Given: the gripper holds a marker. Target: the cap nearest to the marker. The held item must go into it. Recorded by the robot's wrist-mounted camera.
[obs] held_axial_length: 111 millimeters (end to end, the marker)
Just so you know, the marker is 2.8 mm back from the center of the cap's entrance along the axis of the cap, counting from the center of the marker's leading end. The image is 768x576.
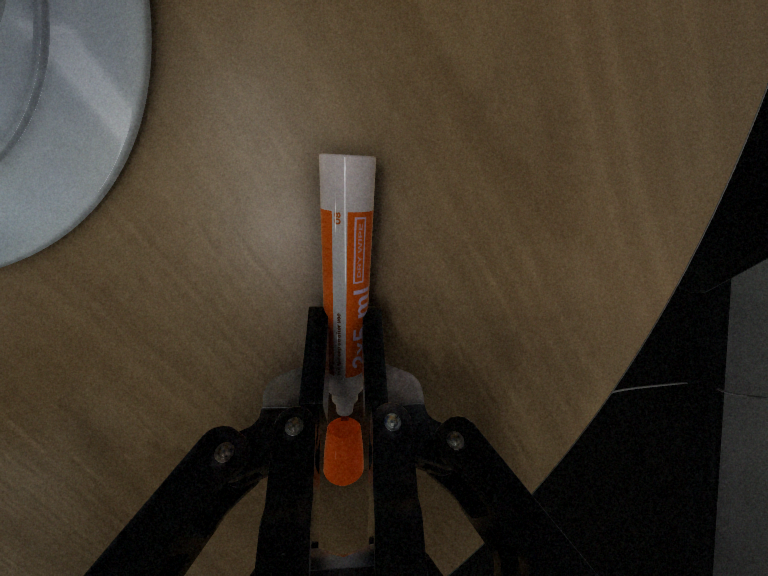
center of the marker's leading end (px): (344, 419)
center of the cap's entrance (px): (344, 427)
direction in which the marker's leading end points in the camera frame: [-0.05, 0.93, 0.37]
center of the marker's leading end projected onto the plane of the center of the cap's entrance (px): (344, 424)
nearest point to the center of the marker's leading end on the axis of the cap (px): (344, 422)
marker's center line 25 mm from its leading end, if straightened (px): (345, 370)
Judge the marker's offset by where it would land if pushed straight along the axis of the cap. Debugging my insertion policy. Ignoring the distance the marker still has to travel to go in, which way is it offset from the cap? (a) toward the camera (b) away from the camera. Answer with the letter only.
b
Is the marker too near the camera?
No
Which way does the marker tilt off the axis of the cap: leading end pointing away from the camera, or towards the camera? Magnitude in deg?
5° away
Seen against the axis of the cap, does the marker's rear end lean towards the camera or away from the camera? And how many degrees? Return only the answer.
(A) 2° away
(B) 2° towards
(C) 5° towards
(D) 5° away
C
